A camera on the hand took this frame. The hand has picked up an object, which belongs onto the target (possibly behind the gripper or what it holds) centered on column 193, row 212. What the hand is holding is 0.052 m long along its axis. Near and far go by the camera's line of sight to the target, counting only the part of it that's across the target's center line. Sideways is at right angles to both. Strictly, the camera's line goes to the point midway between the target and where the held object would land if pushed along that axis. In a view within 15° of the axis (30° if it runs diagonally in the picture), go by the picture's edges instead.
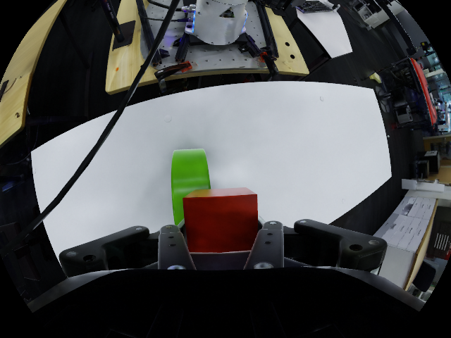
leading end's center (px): (221, 213)
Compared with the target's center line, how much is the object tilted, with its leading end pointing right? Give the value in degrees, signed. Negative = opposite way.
10
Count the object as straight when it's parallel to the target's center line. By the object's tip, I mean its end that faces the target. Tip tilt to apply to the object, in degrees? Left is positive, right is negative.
+10°
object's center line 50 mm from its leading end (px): (221, 231)
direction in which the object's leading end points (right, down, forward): [-0.02, 0.02, 1.00]
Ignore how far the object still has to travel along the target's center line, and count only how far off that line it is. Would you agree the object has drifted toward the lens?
No
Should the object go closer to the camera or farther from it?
Closer
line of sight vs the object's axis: 14°
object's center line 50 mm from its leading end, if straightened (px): (235, 231)
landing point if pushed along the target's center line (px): (220, 212)
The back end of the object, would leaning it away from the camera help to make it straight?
Yes
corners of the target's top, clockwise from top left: (171, 202), (212, 199), (213, 222), (174, 225)
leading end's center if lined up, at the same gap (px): (193, 214)
